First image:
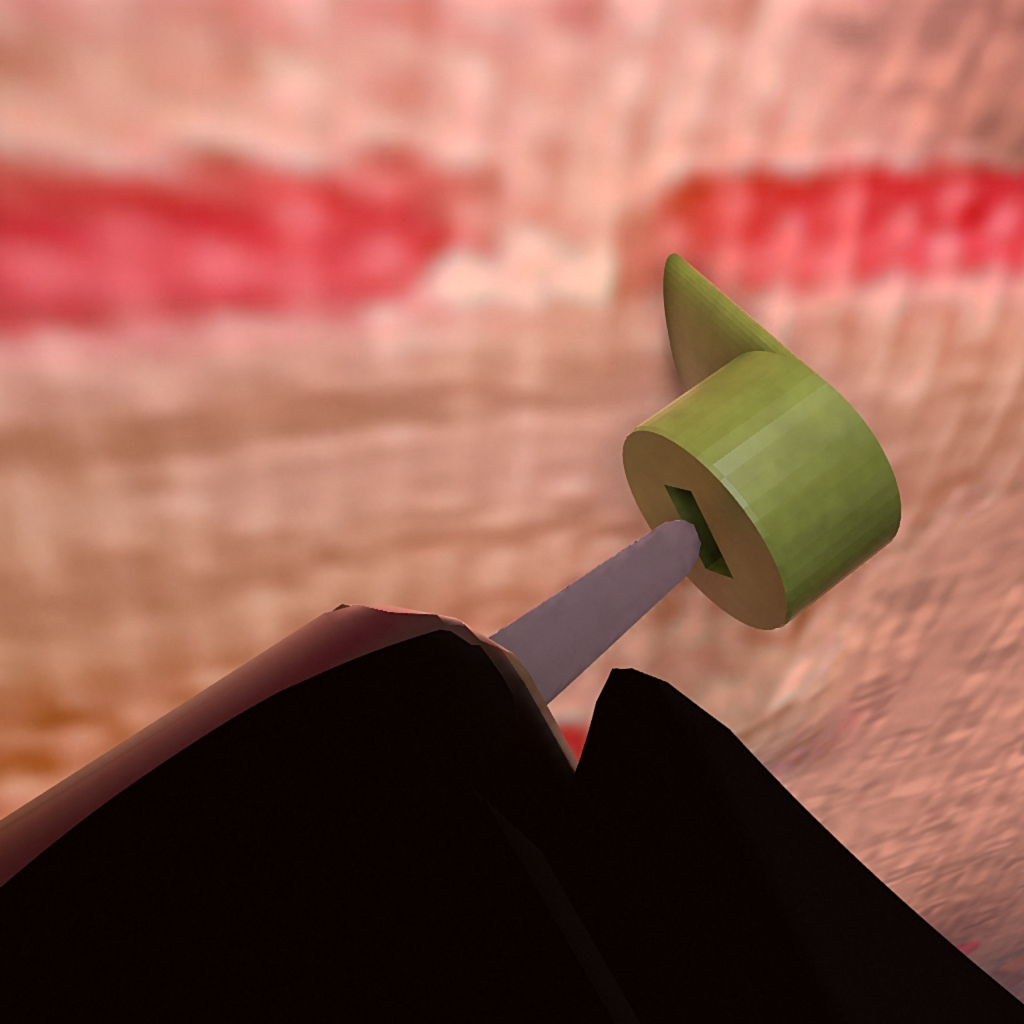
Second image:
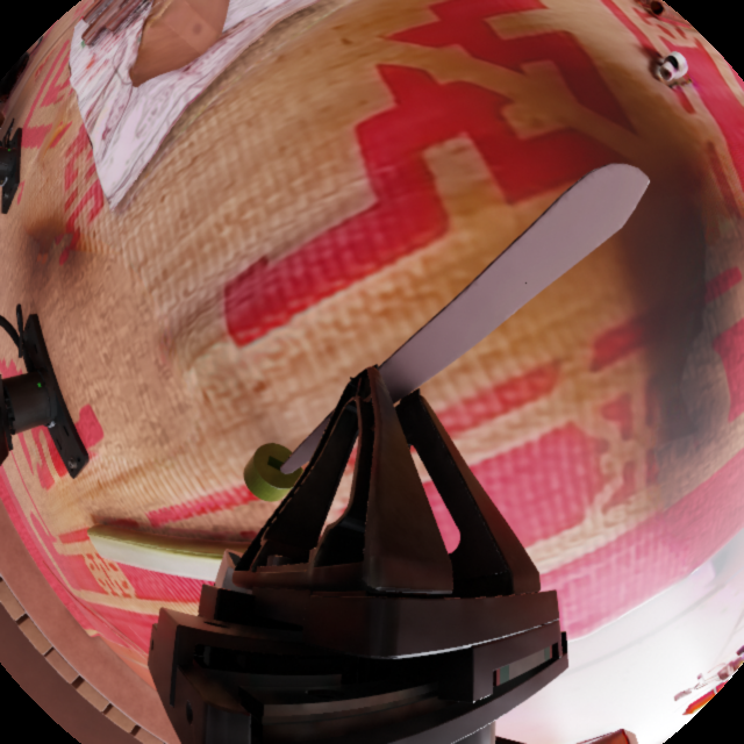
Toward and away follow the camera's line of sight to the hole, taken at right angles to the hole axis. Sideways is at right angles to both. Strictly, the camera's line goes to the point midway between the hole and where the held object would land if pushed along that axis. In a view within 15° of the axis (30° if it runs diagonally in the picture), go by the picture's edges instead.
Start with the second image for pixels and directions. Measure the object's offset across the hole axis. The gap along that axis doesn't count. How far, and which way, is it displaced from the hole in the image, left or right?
4.1 mm right

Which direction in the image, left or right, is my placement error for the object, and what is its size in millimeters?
Right, 4.1 mm

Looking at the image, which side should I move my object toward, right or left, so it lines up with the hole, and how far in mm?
Left, 4.1 mm

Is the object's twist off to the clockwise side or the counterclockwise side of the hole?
counterclockwise

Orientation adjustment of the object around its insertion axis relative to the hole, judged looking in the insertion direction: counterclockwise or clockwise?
clockwise

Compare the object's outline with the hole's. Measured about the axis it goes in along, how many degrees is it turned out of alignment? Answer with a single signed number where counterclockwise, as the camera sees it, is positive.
+6 degrees

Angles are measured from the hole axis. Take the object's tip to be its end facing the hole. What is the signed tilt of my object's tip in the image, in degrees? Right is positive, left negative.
-5°

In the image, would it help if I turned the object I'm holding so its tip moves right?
Yes

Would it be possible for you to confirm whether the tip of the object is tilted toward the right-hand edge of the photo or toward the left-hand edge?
It is tilted toward the left-hand edge.

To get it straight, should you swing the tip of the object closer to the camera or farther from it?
closer

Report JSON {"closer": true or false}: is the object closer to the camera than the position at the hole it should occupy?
{"closer": true}

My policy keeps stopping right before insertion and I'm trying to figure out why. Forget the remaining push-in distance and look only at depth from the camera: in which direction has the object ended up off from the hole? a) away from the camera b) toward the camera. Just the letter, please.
b

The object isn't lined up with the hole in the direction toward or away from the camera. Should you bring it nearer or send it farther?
Farther
